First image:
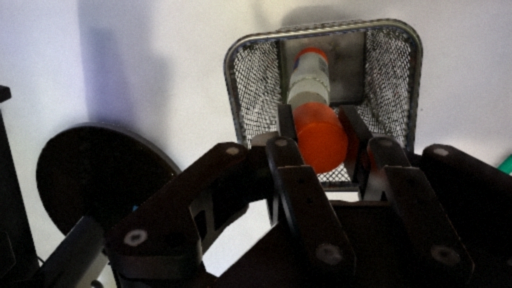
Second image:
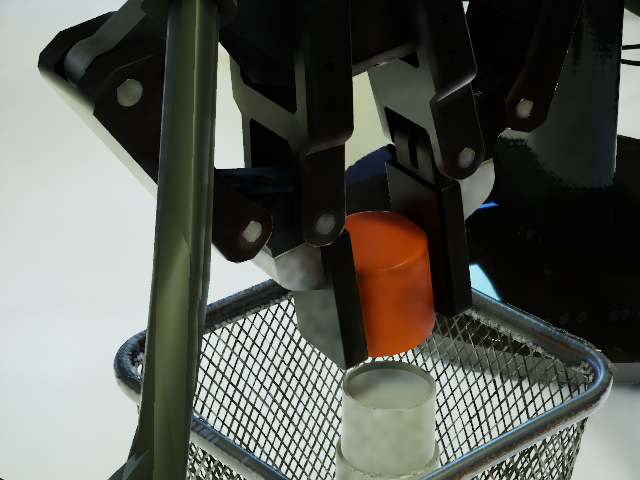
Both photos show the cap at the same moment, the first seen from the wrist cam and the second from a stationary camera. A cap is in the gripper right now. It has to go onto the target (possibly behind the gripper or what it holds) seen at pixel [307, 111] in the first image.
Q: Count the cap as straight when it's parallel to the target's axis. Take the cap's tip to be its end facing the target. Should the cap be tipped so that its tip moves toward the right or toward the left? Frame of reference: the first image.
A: Its tip should move toward the right.
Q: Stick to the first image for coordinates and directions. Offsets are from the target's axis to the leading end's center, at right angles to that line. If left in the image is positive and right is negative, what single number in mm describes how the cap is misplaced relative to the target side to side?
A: -3 mm
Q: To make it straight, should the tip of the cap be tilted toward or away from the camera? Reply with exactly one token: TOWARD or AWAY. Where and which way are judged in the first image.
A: TOWARD
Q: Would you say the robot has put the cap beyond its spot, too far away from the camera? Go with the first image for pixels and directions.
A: Yes
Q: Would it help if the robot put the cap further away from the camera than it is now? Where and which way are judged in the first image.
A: No
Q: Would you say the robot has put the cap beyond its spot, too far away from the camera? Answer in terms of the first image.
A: Yes
